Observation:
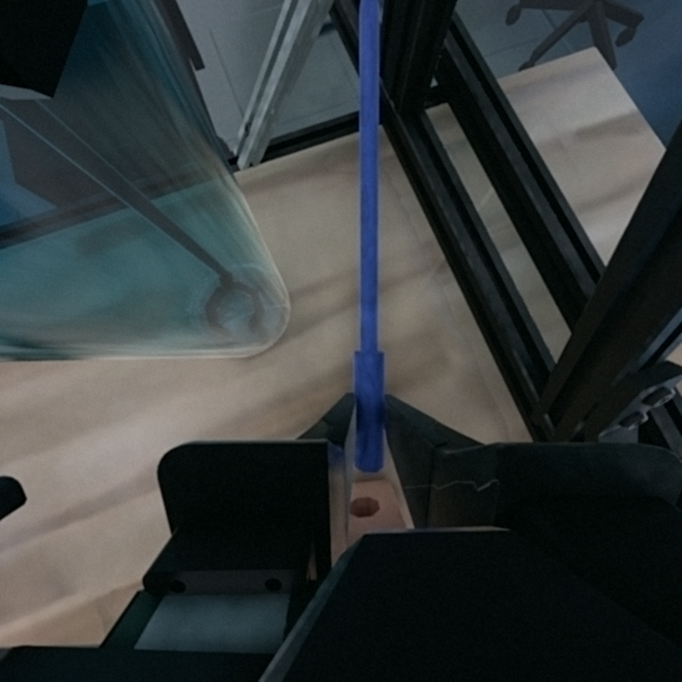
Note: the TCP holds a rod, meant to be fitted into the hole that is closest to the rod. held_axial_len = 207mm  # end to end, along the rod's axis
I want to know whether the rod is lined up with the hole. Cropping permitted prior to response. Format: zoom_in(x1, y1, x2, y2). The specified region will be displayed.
zoom_in(270, 390, 490, 610)
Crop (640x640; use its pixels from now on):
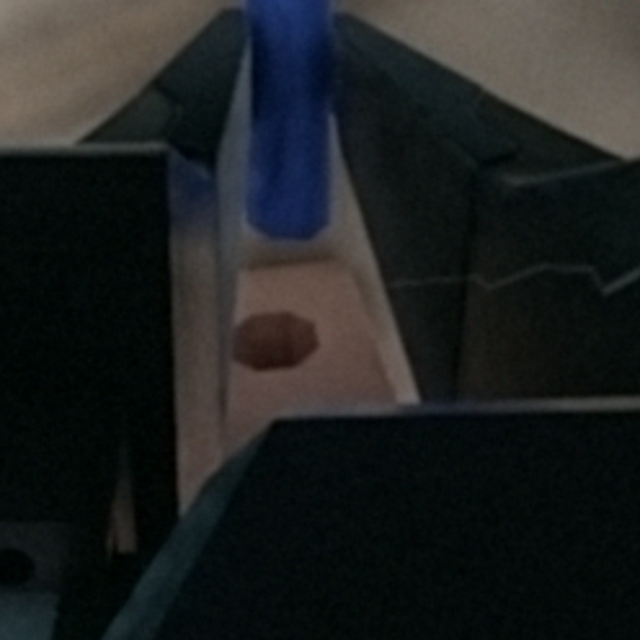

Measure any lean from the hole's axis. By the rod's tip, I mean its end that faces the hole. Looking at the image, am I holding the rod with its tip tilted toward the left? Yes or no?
Yes

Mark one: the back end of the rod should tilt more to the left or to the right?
left

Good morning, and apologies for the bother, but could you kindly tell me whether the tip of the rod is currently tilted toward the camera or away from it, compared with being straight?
Away

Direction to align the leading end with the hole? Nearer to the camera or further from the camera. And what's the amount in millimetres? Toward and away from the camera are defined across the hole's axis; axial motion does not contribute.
Further, 4.0 mm

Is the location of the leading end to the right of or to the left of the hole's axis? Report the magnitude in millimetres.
Right, 4.9 mm

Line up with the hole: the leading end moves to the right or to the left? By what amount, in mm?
Left, 4.9 mm

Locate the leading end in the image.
(286, 214)

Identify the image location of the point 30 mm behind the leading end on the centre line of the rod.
(286, 39)

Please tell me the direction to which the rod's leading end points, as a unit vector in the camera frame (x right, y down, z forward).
[0.01, 1.00, 0.06]

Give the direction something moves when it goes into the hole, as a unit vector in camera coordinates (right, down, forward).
[0.11, 0.98, -0.14]

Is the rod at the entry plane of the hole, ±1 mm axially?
No

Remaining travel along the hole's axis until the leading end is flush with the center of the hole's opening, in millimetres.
21.2 mm

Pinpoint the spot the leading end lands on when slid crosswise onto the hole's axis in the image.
(256, 207)

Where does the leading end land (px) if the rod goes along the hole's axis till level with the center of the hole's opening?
(303, 352)

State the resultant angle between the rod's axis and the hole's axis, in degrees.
13°
